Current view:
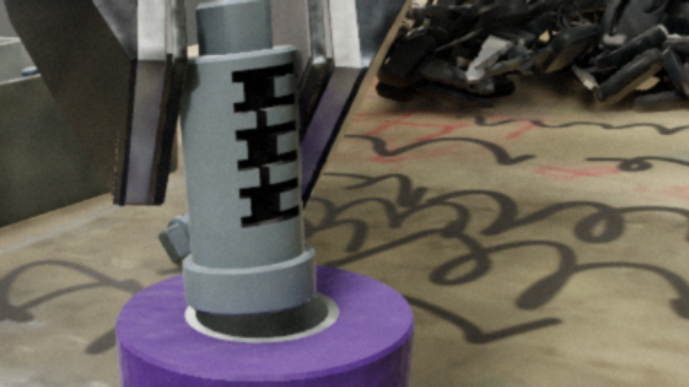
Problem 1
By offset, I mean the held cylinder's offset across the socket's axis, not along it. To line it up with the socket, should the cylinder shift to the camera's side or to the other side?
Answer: the other side
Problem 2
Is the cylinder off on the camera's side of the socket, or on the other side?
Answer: the camera's side
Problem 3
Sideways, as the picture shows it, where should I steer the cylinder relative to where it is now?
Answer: Further right
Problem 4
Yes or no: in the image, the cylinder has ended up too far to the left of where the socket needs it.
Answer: Yes
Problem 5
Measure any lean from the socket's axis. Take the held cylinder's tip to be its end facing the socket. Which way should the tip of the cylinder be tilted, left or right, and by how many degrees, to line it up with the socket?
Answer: Left, 3 degrees
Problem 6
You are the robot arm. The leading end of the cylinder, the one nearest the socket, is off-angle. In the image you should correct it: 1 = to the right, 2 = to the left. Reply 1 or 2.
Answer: 2
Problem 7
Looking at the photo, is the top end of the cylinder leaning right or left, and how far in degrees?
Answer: Left, 3°
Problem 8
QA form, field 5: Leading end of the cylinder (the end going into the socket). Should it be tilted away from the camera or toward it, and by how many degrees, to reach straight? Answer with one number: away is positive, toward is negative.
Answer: 6°
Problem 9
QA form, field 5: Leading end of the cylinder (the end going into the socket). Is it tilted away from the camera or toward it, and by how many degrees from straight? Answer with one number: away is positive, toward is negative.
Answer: -6°
